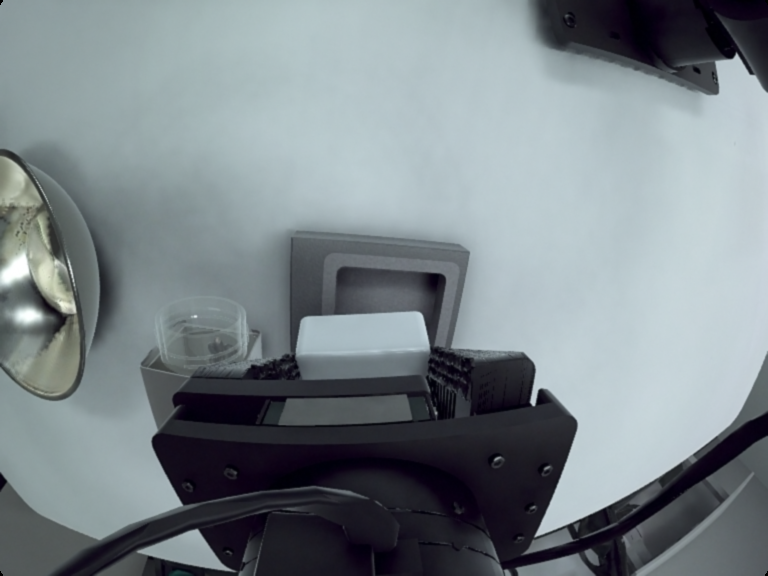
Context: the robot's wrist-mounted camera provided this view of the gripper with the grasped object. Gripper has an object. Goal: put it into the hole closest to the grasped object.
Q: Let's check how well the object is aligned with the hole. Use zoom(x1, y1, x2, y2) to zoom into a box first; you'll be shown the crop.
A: zoom(250, 200, 500, 450)
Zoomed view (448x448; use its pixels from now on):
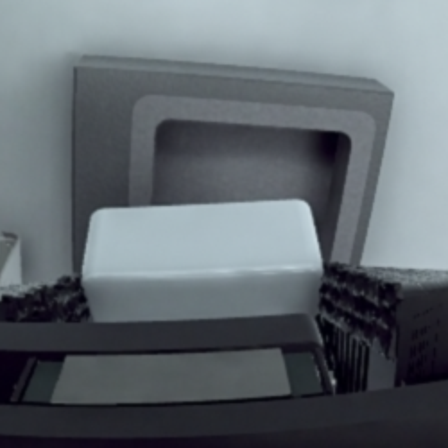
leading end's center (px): (204, 277)
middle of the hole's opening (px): (246, 216)
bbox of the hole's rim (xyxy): [146, 117, 354, 298]
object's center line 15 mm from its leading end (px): (206, 317)
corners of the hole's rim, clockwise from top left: (155, 117), (354, 132), (322, 298), (146, 293)
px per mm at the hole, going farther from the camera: 2.9
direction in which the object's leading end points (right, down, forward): [-0.07, -0.61, 0.79]
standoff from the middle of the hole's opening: 14.5 mm
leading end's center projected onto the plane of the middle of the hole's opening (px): (202, 253)

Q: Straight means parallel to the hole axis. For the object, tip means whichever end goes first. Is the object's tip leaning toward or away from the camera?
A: It's leaning toward the camera.

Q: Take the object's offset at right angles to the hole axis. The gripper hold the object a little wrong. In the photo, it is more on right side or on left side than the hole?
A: Left side

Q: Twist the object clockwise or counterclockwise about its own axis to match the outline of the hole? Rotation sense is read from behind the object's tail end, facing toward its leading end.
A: clockwise

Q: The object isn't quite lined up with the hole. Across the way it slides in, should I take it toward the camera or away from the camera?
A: toward

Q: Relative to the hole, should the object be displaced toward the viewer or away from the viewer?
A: Toward the viewer

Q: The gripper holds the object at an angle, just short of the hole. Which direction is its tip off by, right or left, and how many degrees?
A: Right, 4 degrees

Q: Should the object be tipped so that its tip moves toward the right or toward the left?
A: Its tip should move toward the left.
